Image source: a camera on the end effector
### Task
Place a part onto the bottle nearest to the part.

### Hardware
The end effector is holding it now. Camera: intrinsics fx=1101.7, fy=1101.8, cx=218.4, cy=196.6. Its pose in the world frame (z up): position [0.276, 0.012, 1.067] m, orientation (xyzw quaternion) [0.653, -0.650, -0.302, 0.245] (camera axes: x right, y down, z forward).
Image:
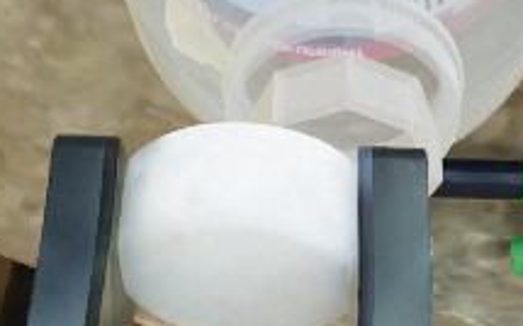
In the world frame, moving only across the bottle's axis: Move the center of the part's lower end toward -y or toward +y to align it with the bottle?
-y
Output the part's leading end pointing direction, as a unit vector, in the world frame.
[0.19, -0.01, -0.98]
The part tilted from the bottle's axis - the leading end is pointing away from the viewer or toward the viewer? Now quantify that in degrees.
11.1° toward
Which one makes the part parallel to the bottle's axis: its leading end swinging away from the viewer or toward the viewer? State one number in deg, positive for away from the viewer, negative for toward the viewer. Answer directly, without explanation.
+11.1
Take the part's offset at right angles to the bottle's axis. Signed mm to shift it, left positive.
-10 mm
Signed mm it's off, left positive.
10 mm
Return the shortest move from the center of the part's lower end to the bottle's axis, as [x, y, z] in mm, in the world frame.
[0.8, -10.2, 0.0]
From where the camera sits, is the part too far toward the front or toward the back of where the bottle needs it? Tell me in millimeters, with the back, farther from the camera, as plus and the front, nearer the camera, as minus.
+1 mm
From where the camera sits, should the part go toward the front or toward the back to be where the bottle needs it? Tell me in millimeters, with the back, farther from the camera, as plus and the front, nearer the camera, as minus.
-1 mm
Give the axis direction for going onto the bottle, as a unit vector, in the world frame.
[0.00, 0.00, -1.00]
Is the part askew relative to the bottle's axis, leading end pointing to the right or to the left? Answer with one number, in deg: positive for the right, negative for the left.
+0.5
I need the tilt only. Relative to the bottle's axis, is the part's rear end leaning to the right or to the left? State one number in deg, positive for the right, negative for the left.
-0.5
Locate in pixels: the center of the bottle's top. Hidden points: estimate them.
[340, 174]
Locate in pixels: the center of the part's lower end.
[244, 197]
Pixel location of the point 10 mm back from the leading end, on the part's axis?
[238, 279]
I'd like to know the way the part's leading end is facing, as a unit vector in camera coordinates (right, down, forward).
[0.08, -0.83, 0.55]
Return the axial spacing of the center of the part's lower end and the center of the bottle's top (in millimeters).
3
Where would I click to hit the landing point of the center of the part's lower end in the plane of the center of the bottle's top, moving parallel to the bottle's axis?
[246, 177]
